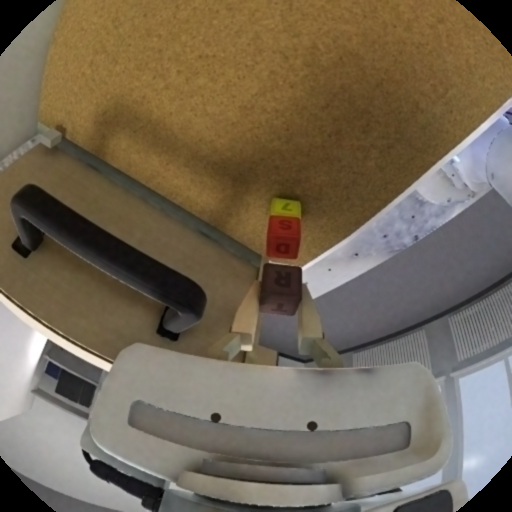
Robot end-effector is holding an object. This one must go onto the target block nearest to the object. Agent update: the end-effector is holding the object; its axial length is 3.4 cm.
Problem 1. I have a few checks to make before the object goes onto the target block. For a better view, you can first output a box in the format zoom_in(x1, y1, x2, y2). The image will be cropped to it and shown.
zoom_in(210, 230, 330, 350)
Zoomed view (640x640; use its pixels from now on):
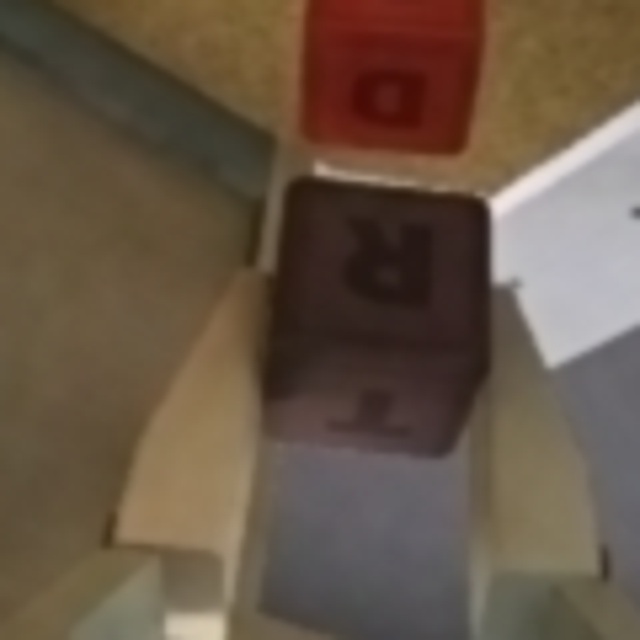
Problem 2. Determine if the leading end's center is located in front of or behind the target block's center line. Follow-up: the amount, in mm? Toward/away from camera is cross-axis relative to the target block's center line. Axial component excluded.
behind, 0.2 mm
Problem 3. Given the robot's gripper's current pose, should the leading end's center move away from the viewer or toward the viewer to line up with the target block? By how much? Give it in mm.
toward, 0.2 mm
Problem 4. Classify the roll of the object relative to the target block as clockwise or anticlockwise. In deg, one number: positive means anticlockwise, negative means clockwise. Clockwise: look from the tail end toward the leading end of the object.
-3
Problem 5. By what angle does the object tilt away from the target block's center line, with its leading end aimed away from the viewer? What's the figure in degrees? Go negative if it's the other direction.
-2
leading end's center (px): [378, 236]
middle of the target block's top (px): [388, 100]
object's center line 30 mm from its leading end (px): [368, 389]
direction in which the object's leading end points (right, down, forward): [0.11, -0.76, 0.64]
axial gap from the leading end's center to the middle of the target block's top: 32.5 mm
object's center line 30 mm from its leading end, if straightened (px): [366, 386]
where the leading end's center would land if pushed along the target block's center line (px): [387, 100]
